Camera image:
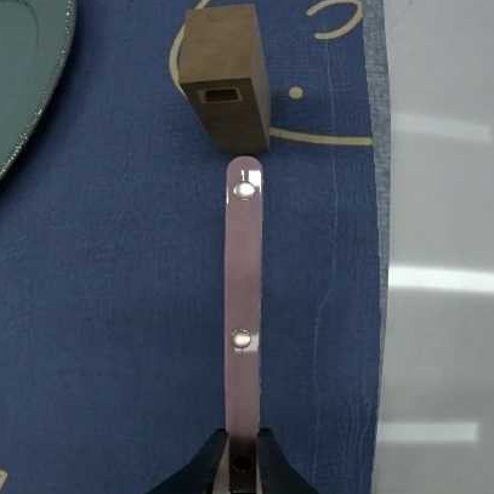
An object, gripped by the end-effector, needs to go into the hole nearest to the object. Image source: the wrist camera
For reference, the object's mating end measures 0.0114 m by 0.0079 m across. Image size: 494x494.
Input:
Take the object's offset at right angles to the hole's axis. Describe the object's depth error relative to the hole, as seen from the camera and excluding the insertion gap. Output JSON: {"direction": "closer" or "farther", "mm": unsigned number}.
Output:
{"direction": "closer", "mm": 3.3}

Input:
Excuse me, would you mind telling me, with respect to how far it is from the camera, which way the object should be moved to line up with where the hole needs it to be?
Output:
Farther from the camera

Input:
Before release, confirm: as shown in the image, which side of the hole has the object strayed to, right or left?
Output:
Right

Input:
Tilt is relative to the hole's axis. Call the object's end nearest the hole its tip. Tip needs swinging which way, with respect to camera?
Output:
Away from the camera.
